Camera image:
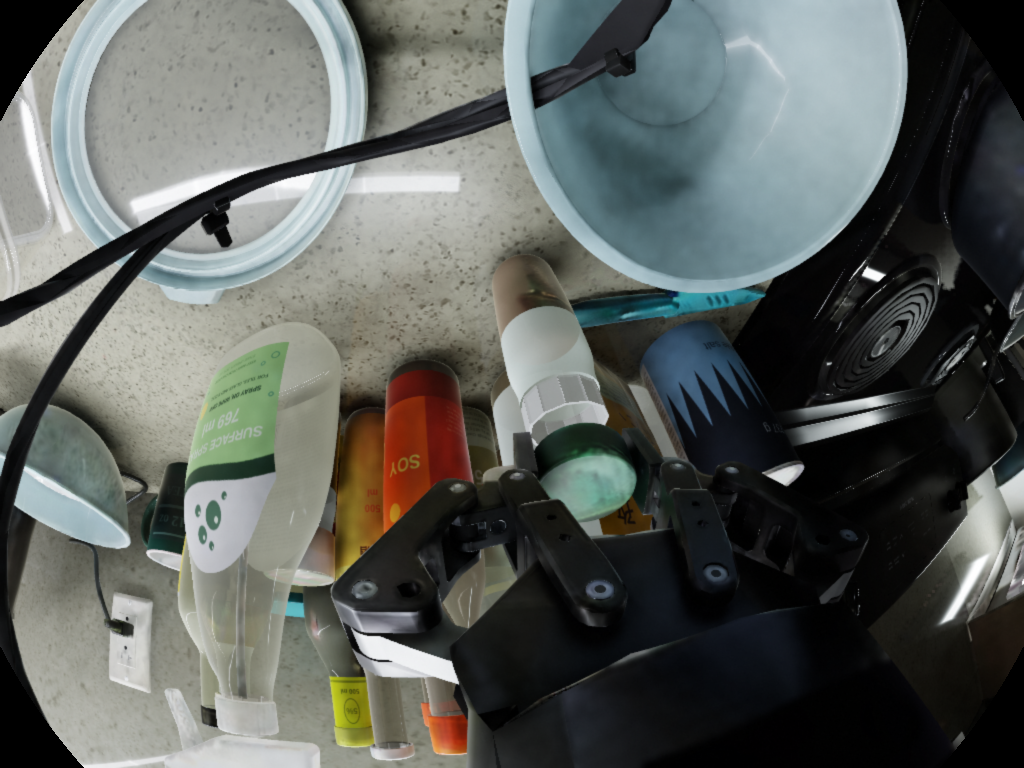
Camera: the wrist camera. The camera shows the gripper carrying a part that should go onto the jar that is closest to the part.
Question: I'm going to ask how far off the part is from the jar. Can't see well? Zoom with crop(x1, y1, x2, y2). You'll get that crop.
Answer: crop(500, 340, 670, 510)
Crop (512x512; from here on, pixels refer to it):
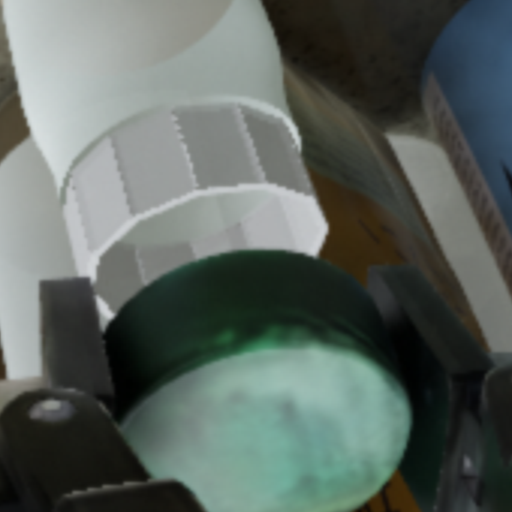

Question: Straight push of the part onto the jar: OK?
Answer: Not yet. Tilt the part's rear end 3 degrees right and 20 degrees to the far side, pivoting on its leading end. Move the part 3.8 mm to the near side. Then push it straight on.

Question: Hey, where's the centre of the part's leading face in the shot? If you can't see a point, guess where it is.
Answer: [239, 364]

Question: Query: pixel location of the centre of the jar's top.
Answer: [206, 261]

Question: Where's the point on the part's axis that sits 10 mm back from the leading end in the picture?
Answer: [251, 416]

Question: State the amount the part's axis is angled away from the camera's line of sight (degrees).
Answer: 45

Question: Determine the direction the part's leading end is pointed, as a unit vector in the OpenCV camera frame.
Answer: [-0.03, -0.54, 0.84]

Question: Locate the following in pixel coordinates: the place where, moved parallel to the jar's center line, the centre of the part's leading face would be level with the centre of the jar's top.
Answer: [211, 273]
